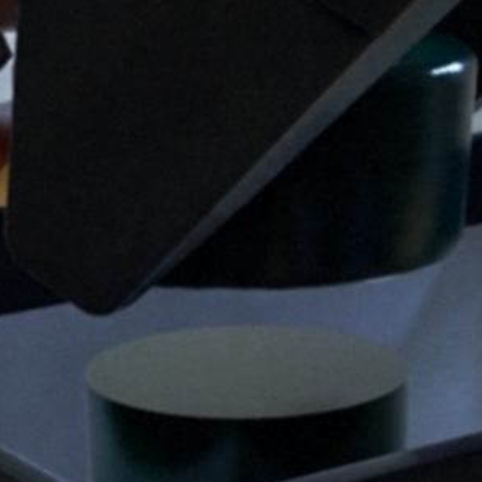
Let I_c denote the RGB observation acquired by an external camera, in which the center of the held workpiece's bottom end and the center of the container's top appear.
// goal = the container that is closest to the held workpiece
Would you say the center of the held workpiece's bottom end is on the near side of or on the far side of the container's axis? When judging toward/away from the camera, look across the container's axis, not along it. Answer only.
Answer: near side
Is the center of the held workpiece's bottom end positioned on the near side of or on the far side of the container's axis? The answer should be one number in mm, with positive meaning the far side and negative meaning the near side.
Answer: -3.6
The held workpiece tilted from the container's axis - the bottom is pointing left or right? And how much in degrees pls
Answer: left, 1 degree
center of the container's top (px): (245, 367)
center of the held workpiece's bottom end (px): (238, 243)
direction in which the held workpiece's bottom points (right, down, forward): [0.02, 0.94, 0.35]
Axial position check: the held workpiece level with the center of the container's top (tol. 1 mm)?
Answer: no
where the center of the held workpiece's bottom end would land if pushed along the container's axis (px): (240, 378)
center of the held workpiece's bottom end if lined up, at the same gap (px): (244, 235)
